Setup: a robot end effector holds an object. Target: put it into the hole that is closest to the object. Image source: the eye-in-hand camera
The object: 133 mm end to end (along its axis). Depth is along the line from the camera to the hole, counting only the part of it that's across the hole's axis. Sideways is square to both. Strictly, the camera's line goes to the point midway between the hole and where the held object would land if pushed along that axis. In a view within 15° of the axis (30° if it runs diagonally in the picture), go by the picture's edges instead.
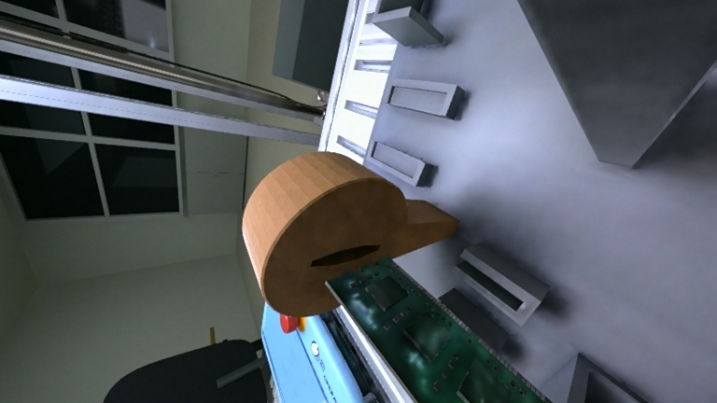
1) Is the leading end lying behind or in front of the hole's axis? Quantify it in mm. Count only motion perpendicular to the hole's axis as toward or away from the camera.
3.3 mm in front
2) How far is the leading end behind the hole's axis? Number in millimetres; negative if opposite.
-3.3
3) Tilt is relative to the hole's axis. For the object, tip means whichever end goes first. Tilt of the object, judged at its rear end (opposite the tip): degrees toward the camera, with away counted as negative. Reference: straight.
-4°
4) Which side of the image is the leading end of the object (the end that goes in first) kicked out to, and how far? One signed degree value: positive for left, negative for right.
3°
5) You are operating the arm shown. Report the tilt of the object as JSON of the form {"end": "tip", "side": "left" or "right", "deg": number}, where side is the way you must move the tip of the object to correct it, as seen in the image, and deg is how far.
{"end": "tip", "side": "right", "deg": 3}
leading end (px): (360, 267)
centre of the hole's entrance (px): (349, 254)
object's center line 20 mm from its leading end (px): (405, 314)
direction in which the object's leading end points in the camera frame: [-0.63, -0.48, 0.61]
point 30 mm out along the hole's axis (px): (406, 321)
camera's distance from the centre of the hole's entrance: 8.3 cm
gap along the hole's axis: 9.1 mm
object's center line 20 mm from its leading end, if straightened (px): (401, 316)
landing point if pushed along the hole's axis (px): (346, 251)
